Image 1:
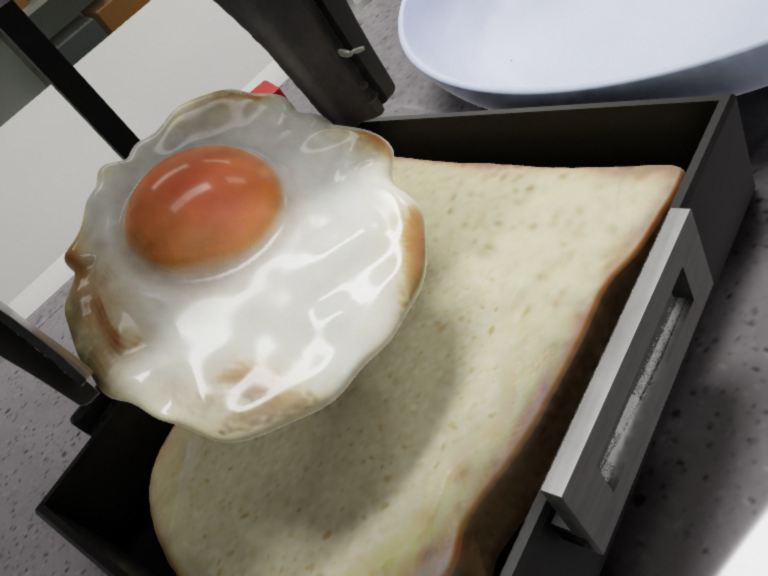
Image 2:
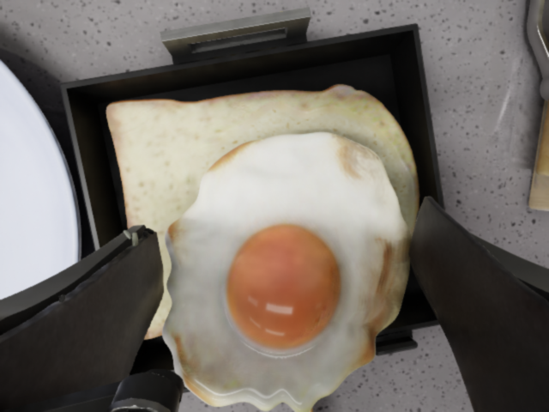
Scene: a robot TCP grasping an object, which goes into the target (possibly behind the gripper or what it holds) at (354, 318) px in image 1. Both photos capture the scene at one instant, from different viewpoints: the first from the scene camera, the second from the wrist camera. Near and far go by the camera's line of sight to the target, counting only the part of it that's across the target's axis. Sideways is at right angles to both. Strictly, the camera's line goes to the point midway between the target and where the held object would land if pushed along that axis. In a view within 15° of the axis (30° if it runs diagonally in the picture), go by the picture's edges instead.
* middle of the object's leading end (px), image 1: (235, 247)
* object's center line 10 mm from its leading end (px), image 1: (221, 219)
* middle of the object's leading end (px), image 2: (286, 260)
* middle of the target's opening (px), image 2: (268, 206)
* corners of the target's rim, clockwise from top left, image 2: (65, 87), (413, 29), (456, 317), (126, 379)
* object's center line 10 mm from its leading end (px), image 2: (284, 257)
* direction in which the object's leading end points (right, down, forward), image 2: [0.11, 0.26, 0.96]
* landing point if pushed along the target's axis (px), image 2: (282, 247)
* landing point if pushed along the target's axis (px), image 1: (299, 317)
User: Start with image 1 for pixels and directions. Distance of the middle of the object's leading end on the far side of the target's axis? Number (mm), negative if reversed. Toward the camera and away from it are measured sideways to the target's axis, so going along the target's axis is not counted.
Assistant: 16
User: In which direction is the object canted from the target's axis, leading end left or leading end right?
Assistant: left
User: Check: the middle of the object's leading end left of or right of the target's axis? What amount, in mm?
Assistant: 11 mm left
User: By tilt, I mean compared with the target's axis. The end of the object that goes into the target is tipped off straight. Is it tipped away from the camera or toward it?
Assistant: away
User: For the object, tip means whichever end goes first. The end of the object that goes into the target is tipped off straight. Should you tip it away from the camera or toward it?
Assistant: toward
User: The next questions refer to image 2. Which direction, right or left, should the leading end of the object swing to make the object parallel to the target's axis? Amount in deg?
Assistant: 8 deg left
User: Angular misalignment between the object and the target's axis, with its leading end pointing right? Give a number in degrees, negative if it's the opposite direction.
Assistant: 8
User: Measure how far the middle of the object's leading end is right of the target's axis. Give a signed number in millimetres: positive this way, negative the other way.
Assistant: 6
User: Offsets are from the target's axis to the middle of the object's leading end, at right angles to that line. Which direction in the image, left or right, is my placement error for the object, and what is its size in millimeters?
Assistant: Right, 6 mm
